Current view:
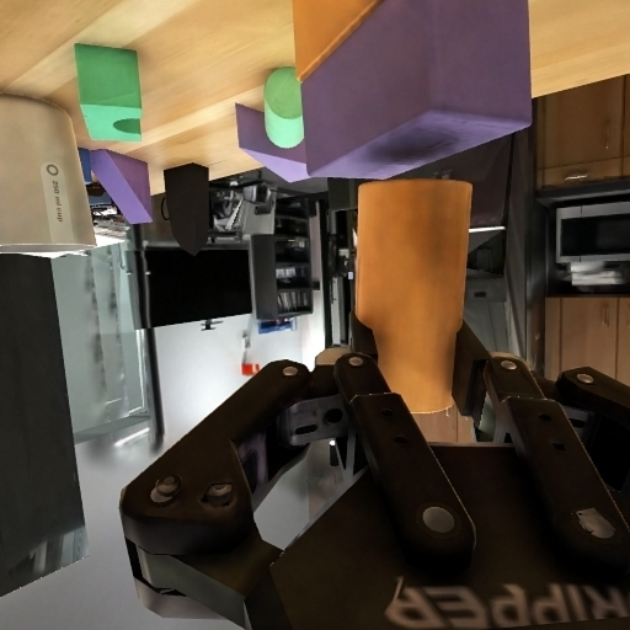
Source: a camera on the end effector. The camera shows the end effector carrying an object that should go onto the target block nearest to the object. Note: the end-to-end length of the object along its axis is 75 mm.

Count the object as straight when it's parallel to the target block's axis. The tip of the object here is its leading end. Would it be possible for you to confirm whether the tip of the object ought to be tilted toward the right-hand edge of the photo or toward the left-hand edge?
It ought to be tilted toward the left-hand edge.
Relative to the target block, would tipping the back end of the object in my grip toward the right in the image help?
Yes
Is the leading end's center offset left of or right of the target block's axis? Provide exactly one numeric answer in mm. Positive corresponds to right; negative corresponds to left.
4
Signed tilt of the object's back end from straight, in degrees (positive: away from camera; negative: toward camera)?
+4°
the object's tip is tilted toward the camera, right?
yes
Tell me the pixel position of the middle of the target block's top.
(401, 155)
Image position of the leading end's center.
(414, 185)
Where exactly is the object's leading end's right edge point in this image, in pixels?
(472, 184)
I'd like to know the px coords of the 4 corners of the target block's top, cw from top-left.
(305, 177), (432, 112), (534, 126), (384, 180)
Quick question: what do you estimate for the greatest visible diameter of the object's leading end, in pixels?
113
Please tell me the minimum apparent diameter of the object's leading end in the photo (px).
12
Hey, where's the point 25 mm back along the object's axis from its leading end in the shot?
(410, 258)
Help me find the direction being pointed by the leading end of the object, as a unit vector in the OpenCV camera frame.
[0.01, -0.98, -0.18]
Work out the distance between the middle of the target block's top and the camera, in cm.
16.8 cm
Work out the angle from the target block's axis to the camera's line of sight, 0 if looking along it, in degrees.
77
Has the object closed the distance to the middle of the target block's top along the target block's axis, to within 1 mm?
no
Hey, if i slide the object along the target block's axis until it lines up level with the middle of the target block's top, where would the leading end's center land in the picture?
(412, 151)
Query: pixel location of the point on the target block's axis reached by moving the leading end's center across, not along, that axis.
(403, 188)
